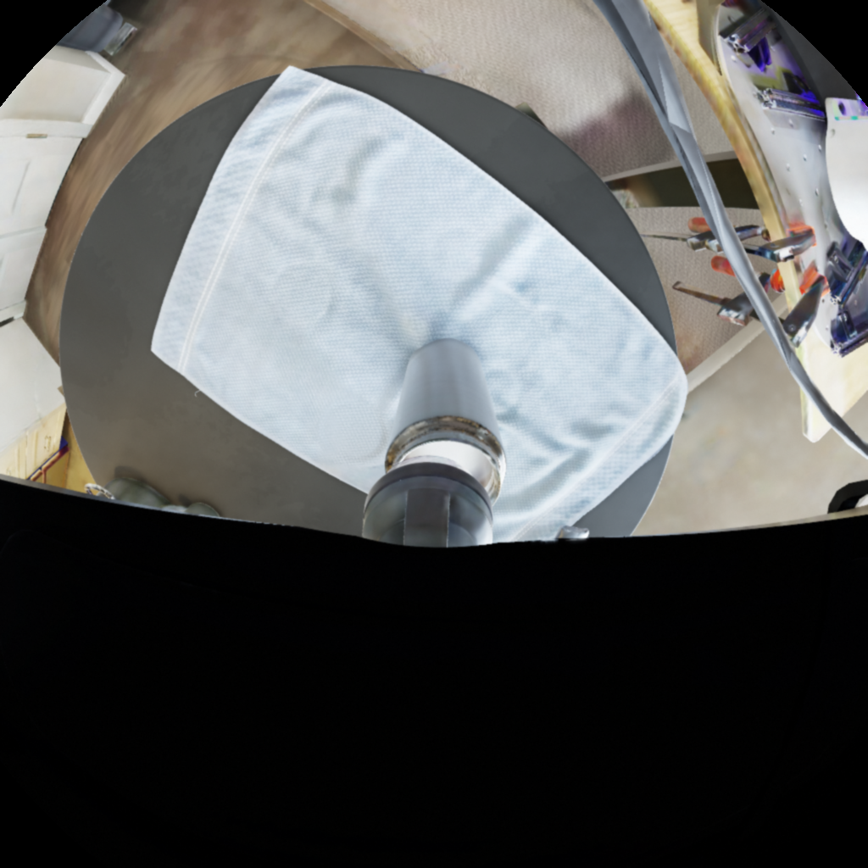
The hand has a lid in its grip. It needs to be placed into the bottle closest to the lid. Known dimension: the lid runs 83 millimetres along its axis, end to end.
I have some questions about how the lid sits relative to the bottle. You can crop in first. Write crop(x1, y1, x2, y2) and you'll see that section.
crop(270, 370, 540, 640)
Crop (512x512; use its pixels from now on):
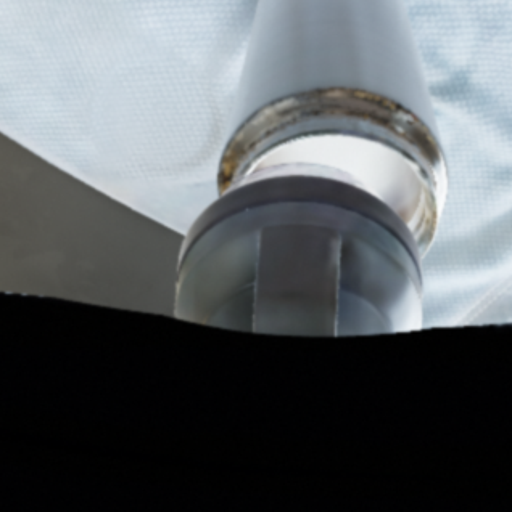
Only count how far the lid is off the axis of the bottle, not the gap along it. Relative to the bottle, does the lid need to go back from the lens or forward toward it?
Forward toward the lens, 7.2 mm.
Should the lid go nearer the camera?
Yes
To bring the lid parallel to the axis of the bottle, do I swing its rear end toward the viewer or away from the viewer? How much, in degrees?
5° away
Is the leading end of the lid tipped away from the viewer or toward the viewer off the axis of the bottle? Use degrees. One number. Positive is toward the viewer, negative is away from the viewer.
-5
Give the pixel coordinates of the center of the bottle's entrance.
[333, 222]
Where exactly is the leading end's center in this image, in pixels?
[301, 246]
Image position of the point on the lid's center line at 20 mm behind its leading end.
[299, 282]
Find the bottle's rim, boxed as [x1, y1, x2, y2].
[233, 137, 434, 294]
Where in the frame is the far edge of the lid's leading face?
[301, 319]
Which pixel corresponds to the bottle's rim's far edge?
[330, 295]
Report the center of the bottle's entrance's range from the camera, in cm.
24.8 cm
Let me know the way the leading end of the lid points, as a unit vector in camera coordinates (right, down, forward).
[0.02, -0.43, 0.90]
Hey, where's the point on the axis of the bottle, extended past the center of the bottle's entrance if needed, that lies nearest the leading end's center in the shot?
[333, 231]
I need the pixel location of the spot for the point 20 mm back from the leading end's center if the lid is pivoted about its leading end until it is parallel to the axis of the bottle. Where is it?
[299, 286]
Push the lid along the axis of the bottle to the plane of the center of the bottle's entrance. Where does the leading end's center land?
[301, 238]
